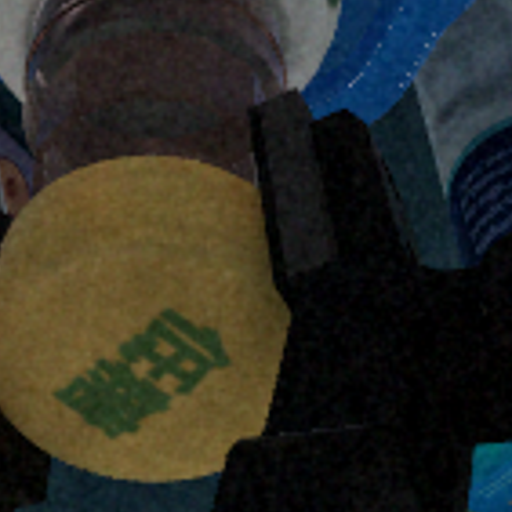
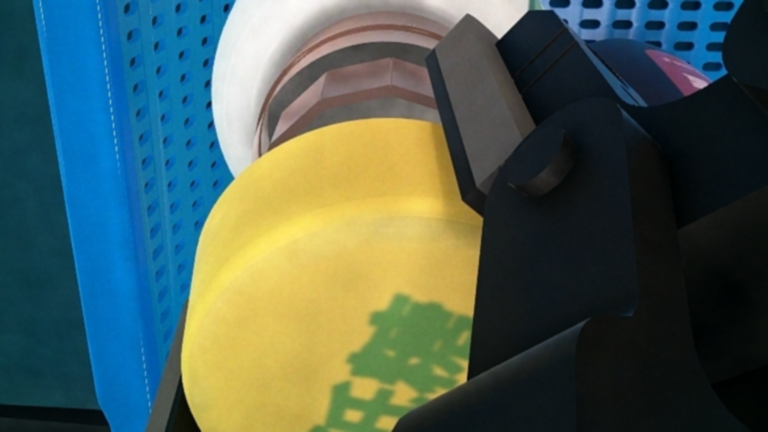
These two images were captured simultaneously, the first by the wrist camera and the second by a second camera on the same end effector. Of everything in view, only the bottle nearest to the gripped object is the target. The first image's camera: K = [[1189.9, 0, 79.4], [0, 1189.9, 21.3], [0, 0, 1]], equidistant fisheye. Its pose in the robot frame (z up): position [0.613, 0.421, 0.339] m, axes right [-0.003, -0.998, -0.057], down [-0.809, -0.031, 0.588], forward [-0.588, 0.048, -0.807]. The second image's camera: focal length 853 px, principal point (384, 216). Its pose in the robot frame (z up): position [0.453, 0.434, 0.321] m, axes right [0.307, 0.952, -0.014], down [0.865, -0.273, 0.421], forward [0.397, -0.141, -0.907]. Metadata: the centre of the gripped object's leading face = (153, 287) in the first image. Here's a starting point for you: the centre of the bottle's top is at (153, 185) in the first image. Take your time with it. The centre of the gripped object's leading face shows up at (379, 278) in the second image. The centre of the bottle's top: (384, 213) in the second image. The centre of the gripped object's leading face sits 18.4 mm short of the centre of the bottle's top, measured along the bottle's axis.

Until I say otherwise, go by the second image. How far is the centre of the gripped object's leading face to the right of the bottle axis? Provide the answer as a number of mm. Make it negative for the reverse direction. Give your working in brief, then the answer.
Leading end at (379, 278), bottle at (384, 213)
Gap along the axis ≈ 18.4 mm
Pushed straight on, it lands at (381, 210)
Its miss has a component of 2.9 px to the left
Scale that way ≈ 7.6 px/mm
Offset = 2.9 / 7.6 = 0.4 mm
So: -0.4
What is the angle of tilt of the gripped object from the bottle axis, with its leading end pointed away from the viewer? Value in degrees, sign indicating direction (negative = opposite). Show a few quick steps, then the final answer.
Leading end at (379, 278)
10 mm back along its center line: (386, 338)
If it were straight, that would be at (377, 326)
The difference has a component of 12.9 px away from the viewer
At about 8.35 px/mm, that's 12.9 / 8.35 = 1.5 mm
Its back end leans asin(1.5 / 10) = 9° that way, so its leading end points toward the viewer
So: -9
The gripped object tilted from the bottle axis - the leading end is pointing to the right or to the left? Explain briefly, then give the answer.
Leading end at (379, 278)
10 mm back along its center line: (386, 338)
If it were straight, that would be at (377, 326)
The difference has a component of 9.8 px to the right
At about 9.83 px/mm, that's 9.8 / 9.83 = 1.0 mm
Its back end leans asin(1.0 / 10) = 6° that way, so its leading end points to the left
So: Left
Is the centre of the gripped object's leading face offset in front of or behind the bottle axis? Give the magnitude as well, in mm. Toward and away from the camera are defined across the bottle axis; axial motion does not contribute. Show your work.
The second image: leading end at (379, 278), bottle at (384, 213)
The first image: leading end at (153, 287), bottle at (153, 185)
Let g be the gap along the axis, d the offset away from the second image's camera, and s the offset to the right in the second image
s ≈ -0.4 mm
In the second image it looks 7.3 mm out along the axis: 0.42 g + 0.91 d = 7.3
In the first image it looks 13.1 mm out along the axis: 0.69 g - 0.67 d - 0.26 s = 13.1
Solving: g = 18.4 mm, d = -0.5 mm
So: 0.5 mm in front
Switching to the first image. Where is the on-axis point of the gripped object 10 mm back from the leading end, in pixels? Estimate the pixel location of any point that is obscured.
(149, 337)
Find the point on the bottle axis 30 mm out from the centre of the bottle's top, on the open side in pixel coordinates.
(150, 355)
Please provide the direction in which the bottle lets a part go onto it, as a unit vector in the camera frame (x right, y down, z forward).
[0.06, -0.59, 0.81]
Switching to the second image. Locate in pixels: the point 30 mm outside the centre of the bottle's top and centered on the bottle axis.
(380, 339)
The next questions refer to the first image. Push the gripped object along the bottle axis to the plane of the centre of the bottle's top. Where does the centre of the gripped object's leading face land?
(155, 188)
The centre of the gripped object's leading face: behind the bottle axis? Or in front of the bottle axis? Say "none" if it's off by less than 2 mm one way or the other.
none
